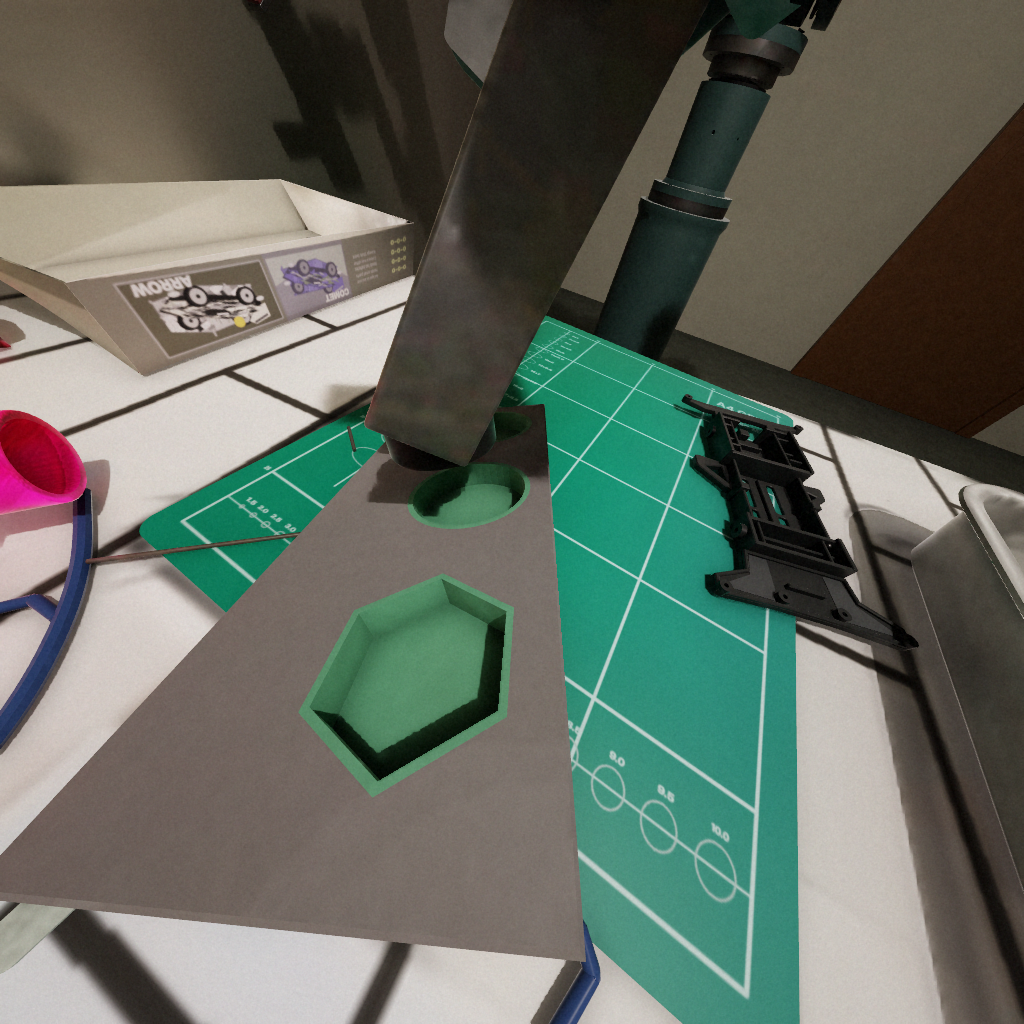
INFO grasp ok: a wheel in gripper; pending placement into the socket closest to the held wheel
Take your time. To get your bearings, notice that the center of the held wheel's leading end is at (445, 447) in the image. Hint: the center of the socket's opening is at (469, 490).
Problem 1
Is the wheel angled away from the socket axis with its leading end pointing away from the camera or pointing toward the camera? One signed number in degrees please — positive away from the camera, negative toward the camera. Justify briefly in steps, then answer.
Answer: If it were straight, the wheel would be seen about 68° from end-on
It's seen about 69° from end-on
Its rear end leans 69 - 68 = 1° away from the camera, so its leading end points toward the camera
Answer: -1
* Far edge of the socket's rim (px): (462, 465)
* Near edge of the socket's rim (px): (477, 522)
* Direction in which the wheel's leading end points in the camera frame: [0.10, 0.82, 0.57]
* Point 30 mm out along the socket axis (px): (442, 364)
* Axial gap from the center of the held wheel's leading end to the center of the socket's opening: 12.4 mm
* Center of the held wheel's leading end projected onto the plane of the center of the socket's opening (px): (456, 492)
